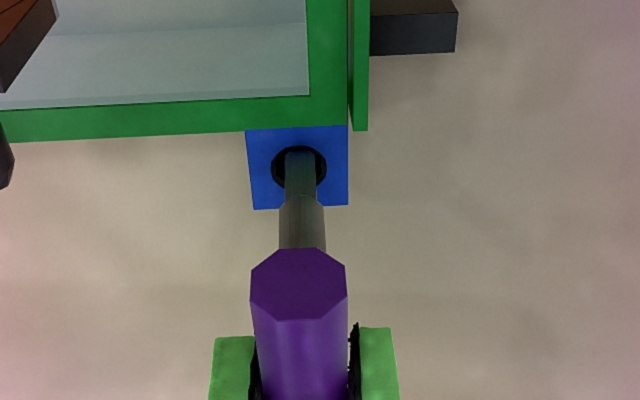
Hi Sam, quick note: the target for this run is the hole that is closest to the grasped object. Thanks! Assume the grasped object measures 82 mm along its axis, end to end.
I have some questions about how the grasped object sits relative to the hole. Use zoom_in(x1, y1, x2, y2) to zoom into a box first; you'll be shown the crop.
zoom_in(230, 90, 400, 260)
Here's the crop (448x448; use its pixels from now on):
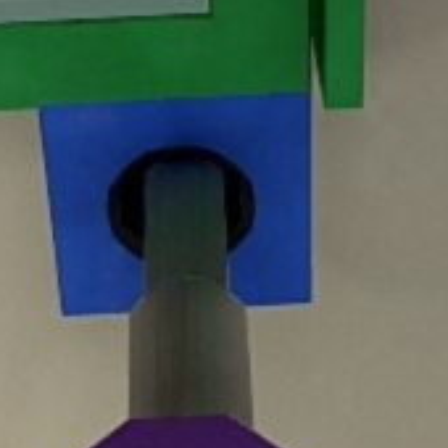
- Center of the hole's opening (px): (181, 208)
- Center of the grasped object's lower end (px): (184, 183)
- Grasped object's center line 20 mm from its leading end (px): (188, 312)
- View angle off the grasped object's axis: 38°
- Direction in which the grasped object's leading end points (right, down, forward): [-0.04, -0.66, 0.75]
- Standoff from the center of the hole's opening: 1.8 mm
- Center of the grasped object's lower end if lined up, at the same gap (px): (181, 218)
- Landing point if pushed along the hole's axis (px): (184, 173)

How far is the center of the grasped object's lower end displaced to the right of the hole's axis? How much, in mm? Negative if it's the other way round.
0.5

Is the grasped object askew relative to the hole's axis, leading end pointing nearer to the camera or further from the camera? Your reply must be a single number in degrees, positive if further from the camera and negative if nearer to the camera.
-4

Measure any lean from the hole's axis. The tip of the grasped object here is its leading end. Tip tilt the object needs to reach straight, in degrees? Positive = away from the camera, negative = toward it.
+4°

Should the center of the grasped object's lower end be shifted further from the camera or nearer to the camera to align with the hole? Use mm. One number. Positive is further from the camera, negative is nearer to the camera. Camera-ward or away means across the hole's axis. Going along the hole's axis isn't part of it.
4.4
